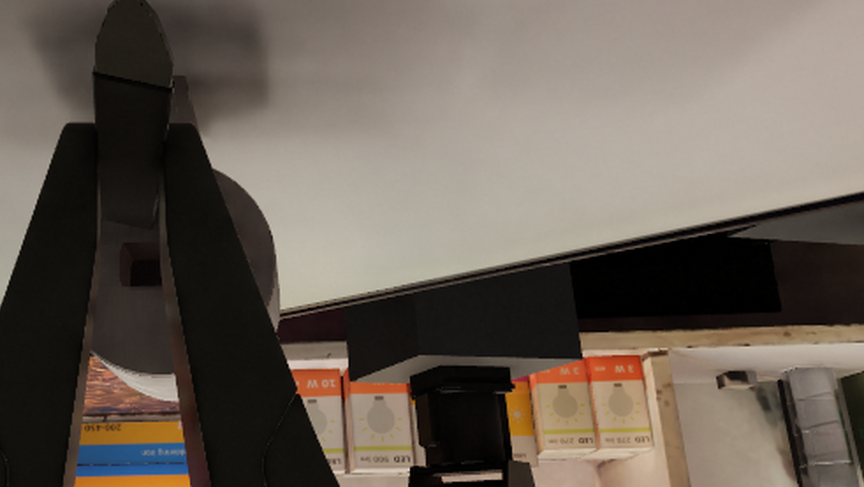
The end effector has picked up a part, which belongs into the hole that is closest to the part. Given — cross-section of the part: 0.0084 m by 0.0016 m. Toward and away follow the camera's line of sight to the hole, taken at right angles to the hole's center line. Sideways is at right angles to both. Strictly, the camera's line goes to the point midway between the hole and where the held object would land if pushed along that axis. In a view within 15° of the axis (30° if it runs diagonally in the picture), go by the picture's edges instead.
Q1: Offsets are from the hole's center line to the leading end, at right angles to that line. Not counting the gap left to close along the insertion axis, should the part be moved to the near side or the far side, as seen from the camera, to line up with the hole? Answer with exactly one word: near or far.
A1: near
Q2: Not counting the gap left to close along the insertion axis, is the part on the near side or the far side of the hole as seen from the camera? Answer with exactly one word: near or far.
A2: far
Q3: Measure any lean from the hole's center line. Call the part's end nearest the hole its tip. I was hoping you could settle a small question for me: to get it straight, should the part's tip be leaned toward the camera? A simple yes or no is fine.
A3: Yes
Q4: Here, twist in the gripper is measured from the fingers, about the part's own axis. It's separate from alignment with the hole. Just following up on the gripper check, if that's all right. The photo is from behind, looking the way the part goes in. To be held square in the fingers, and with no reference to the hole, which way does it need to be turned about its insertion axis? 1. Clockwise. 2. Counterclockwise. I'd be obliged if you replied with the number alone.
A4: 2
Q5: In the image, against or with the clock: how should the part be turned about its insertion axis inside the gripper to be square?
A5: against the clock
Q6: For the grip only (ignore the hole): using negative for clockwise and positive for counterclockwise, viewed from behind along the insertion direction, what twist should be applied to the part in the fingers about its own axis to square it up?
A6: 13°
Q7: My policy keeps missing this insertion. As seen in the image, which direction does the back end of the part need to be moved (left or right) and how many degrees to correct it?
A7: Left, 7 degrees
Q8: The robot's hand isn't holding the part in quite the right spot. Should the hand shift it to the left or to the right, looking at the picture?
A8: It should shift it to the right.
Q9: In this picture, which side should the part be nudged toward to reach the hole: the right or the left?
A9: It should be nudged toward the right.
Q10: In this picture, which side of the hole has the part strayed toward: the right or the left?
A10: It has strayed toward the left.
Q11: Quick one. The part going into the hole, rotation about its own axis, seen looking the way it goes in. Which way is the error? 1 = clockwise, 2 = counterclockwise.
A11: 1
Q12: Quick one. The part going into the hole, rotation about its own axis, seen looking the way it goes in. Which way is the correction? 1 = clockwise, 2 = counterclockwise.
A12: 2
